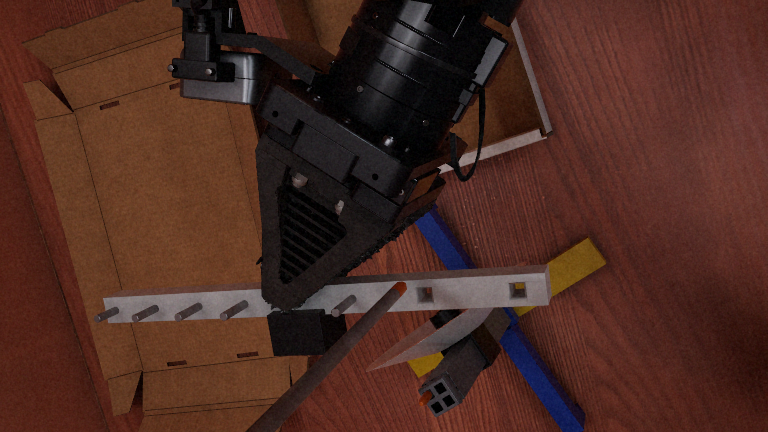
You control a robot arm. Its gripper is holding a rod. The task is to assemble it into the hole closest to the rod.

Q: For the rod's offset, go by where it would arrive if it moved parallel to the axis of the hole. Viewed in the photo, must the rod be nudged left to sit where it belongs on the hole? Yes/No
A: No
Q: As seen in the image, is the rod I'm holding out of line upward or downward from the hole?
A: upward
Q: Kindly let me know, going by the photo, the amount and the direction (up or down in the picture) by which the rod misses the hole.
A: Up, 8 mm
